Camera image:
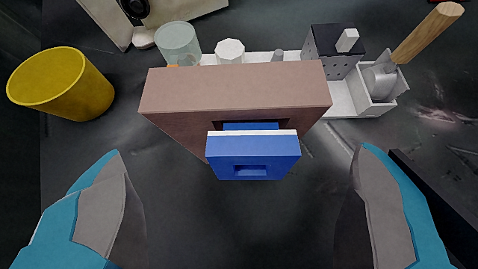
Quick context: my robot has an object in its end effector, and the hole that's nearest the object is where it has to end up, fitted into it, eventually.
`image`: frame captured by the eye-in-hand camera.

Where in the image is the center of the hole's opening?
(249, 134)

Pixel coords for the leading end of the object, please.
(249, 136)

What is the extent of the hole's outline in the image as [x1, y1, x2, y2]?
[211, 118, 290, 144]

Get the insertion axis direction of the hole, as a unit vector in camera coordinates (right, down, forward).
[-0.01, -0.93, 0.37]

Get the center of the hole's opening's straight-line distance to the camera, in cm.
10.8 cm

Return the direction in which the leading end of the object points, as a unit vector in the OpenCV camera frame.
[0.00, -0.86, 0.50]

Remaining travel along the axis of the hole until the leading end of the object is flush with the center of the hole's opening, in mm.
4.3 mm

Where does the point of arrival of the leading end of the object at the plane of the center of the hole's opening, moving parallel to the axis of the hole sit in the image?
(249, 130)

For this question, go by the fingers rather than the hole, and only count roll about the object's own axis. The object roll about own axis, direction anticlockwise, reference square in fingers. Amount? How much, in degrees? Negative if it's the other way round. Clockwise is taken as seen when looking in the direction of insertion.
-1

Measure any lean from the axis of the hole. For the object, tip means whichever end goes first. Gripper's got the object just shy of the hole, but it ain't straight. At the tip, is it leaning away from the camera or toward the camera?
Away

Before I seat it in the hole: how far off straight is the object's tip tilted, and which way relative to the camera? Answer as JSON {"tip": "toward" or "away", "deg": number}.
{"tip": "away", "deg": 9}

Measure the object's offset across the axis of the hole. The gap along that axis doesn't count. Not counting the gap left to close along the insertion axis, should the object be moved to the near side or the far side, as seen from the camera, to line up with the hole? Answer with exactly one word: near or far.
far
